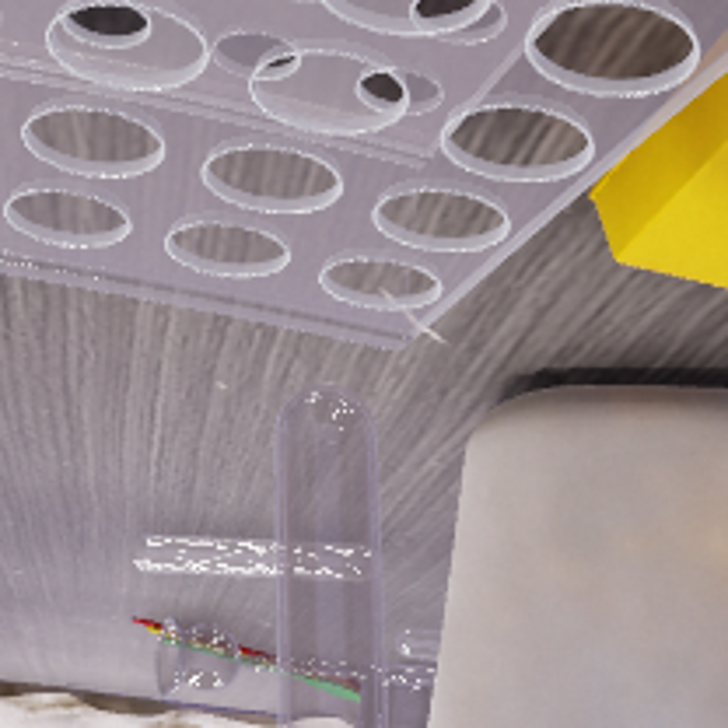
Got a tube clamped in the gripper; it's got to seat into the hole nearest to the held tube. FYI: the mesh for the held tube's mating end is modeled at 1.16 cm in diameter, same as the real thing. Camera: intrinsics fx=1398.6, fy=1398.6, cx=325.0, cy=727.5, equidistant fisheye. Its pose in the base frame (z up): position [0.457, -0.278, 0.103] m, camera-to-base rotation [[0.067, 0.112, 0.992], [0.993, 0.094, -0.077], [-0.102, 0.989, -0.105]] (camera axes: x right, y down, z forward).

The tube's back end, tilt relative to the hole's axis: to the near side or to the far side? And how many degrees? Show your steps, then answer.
If it were straight, the tube would be seen about 70° from end-on
It's seen about 67° from end-on
Its back end leans 70 - 67 = 3° to the near side, so its leading end points to the far side
So: 3 deg to the near side
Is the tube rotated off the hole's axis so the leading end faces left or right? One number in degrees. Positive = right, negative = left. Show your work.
Leading end at (324, 388)
30 mm back along its center line: (331, 643)
If it were straight, that would be at (297, 645)
The difference has a component of 33.9 px right
At about 9.15 px/mm, that's 33.9 / 9.15 = 3.7 mm
Its back end leans asin(3.7 / 30) = 7° that way, so its leading end points left
So: -7
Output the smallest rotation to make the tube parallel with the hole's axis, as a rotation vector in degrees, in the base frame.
[7, 2, 0]
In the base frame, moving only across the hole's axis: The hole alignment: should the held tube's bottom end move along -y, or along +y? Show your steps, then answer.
Move right ≈ 5.1 mm, along [0.09, 1.00, 0.00]
Move to the far side ≈ 0.5 mm, along [1.00, -0.09, 0.00]
y: 5.1 × 1.0 + 0.5 × -0.09 = 5.1 mm
So: +y
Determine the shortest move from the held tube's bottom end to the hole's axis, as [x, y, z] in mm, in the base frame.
[0.9, 5.1, 0.0]
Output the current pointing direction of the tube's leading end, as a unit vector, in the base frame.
[0.04, -0.13, -0.99]
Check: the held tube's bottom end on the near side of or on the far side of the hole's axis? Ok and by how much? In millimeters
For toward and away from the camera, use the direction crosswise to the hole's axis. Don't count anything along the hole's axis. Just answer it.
0.5 mm to the near side
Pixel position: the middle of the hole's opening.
(380, 285)
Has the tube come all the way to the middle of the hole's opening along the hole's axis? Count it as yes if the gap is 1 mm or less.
no
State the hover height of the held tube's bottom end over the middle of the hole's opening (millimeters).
13.8
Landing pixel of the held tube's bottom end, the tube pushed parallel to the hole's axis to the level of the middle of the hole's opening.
(336, 279)
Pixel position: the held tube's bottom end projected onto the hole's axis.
(369, 394)
